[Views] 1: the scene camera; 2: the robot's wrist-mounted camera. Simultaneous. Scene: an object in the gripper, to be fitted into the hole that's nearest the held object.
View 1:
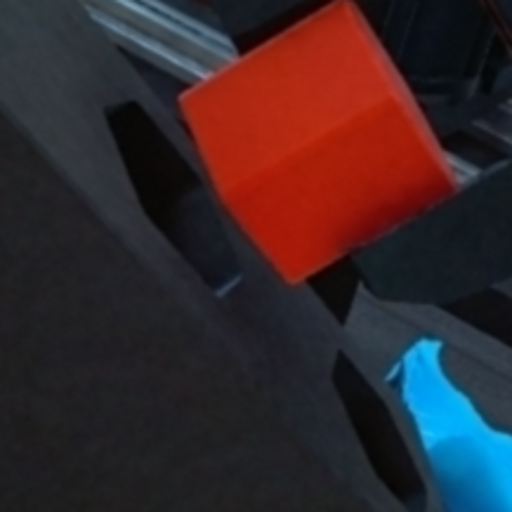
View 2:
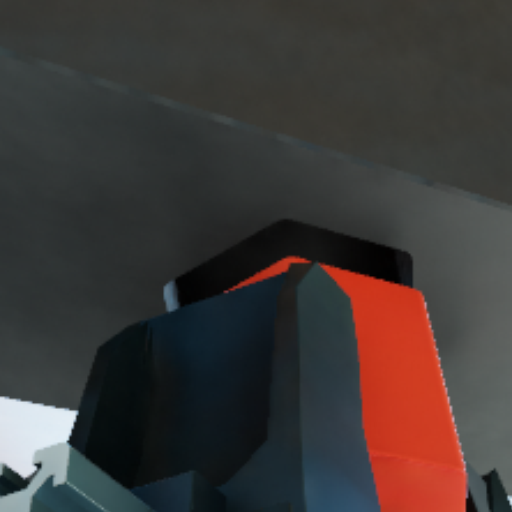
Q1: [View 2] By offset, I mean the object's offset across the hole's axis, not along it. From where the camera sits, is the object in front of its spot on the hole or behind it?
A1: in front
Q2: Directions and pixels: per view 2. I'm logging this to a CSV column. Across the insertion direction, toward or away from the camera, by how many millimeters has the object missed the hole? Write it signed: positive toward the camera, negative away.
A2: 4.4
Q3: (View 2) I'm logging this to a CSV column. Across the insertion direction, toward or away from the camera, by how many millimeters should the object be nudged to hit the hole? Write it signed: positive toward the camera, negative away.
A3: -4.4
